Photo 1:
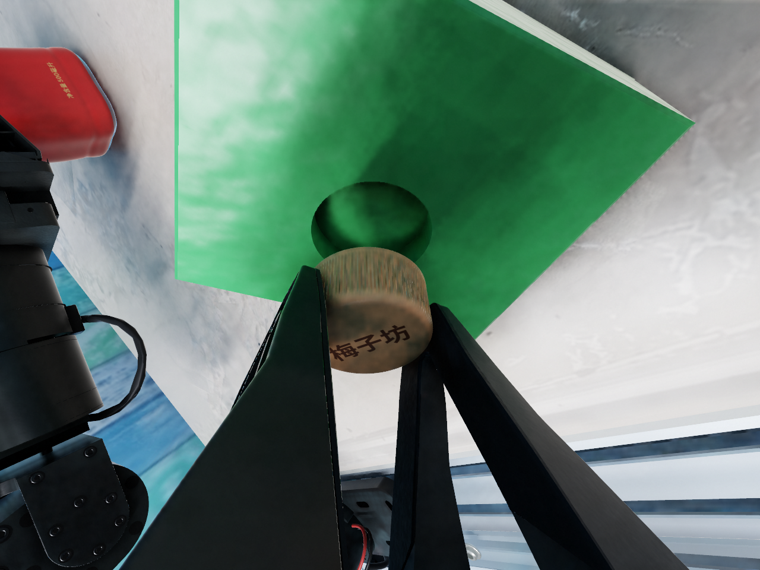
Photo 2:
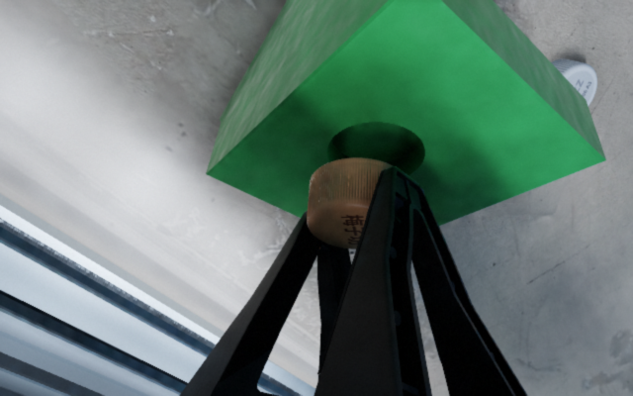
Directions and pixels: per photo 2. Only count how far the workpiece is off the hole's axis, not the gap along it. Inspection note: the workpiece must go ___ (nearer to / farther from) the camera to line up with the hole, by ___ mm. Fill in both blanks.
Farther from, 3.8 mm
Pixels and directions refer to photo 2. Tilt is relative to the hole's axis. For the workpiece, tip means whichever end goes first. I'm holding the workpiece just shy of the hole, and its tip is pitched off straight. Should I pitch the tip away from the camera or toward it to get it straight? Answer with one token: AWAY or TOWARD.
AWAY
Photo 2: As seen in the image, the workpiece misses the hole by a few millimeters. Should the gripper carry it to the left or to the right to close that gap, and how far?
To the right, 5.0 mm
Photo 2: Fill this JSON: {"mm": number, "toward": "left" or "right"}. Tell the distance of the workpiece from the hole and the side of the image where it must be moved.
{"mm": 5.0, "toward": "right"}
